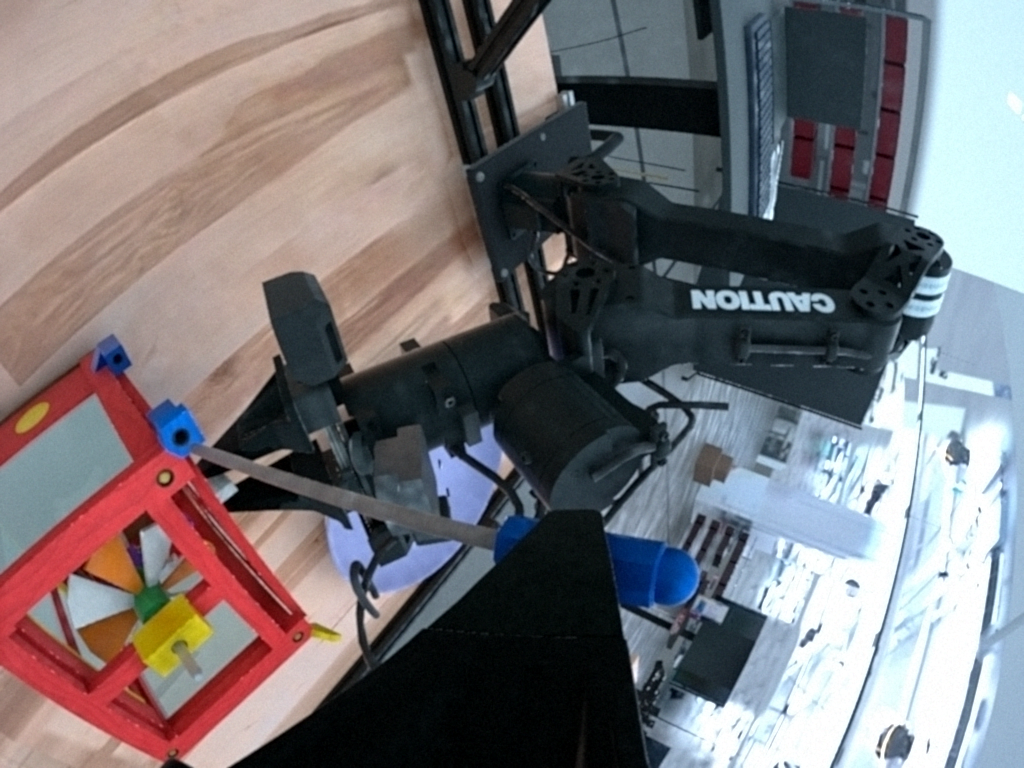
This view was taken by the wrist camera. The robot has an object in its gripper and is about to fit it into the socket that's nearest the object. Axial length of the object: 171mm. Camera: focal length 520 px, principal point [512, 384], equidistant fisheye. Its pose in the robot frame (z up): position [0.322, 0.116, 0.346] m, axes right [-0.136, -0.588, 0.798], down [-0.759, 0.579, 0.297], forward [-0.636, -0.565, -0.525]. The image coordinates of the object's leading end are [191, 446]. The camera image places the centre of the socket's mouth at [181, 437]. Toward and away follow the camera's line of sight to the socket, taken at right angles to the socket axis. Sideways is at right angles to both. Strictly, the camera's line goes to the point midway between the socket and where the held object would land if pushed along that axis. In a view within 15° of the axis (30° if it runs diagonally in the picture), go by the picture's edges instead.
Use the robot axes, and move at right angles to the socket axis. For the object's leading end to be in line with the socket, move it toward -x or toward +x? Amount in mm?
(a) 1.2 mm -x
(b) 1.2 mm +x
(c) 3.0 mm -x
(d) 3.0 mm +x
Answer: d
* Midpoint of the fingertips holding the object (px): [572, 538]

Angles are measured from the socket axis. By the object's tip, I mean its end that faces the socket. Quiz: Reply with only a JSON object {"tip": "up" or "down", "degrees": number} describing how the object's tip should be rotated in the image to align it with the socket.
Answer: {"tip": "up", "degrees": 13}

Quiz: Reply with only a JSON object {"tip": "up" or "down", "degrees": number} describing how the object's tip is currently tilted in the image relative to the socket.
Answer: {"tip": "down", "degrees": 13}

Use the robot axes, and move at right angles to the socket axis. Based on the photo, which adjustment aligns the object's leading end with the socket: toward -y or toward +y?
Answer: +y
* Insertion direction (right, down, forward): [-0.80, -0.30, 0.52]

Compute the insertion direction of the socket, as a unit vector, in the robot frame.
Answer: [0.00, 0.00, -1.00]
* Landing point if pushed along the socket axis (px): [186, 441]

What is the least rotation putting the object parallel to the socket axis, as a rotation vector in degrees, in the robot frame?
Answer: [-12, -7, 0]

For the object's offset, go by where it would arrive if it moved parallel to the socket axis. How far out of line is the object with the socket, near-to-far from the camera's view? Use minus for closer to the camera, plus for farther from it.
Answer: +3.0 mm

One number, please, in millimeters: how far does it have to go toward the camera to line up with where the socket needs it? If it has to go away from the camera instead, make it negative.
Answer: +3.0 mm
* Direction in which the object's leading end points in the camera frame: [-0.88, -0.07, 0.47]
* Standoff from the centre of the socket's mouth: 4.8 mm

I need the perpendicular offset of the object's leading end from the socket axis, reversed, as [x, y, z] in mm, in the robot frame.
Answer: [3.0, 0.9, 0.0]
